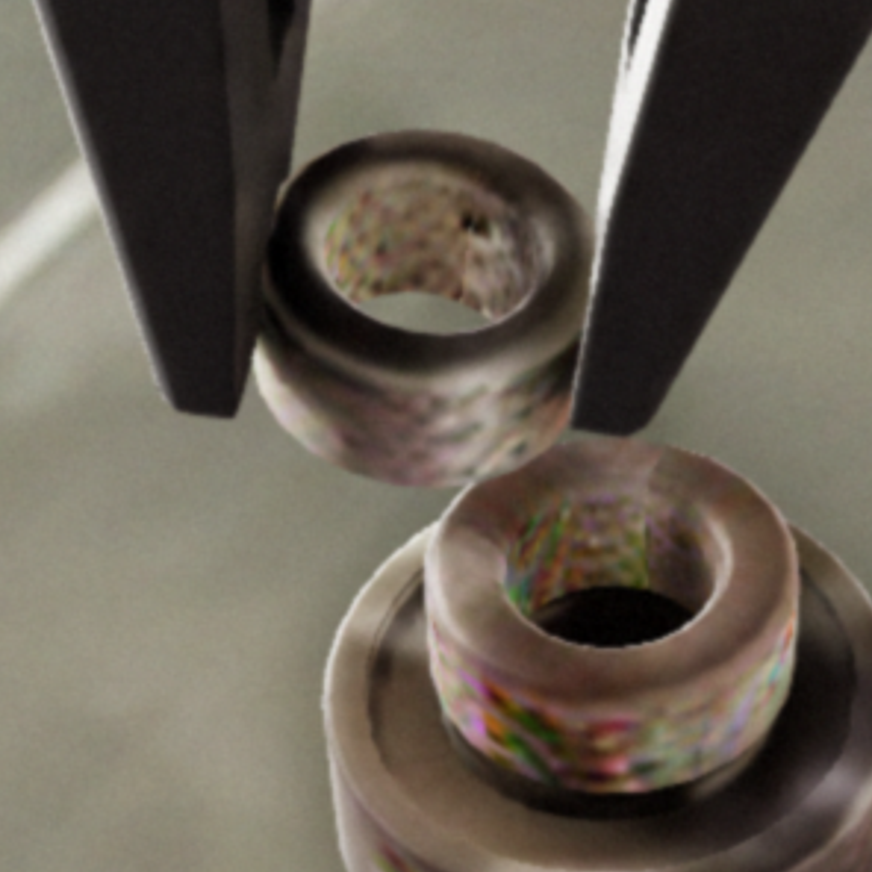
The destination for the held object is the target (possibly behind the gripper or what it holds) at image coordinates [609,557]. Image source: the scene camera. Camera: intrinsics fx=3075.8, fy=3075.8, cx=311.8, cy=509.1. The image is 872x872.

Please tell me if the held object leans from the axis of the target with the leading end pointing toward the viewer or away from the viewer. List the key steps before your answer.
If it were straight, the held object would be seen about 47° from end-on
It's seen about 41° from end-on
Its top leans 47 - 41 = 6° toward the viewer, so its leading end points away from the viewer
Answer: away
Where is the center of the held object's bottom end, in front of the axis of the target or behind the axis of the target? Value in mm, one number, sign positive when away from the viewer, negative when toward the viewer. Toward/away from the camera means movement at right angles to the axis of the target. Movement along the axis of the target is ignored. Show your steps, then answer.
Leading end at (417, 368), target at (609, 557)
Gap along the axis ≈ 12.7 mm
Pushed straight on, it lands at (432, 550)
Its miss has a component of 16.4 px away from the viewer
Scale that way ≈ 14.29 px/mm
Offset = 16.4 / 14.29 = 1.1 mm
Answer: +1.1
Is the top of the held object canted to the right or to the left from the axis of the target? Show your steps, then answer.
Leading end at (417, 368)
10 mm back along its center line: (434, 225)
If it were straight, that would be at (405, 209)
The difference has a component of 28.6 px to the right
At about 21.88 px/mm, that's 28.6 / 21.88 = 1.3 mm
Its top leans asin(1.3 / 10) = 7° that way, so its leading end points to the left
Answer: right
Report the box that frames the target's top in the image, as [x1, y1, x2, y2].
[423, 427, 798, 698]
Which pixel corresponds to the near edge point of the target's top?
(620, 701)
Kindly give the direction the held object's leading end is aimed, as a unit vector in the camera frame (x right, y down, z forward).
[-0.05, 0.62, 0.78]
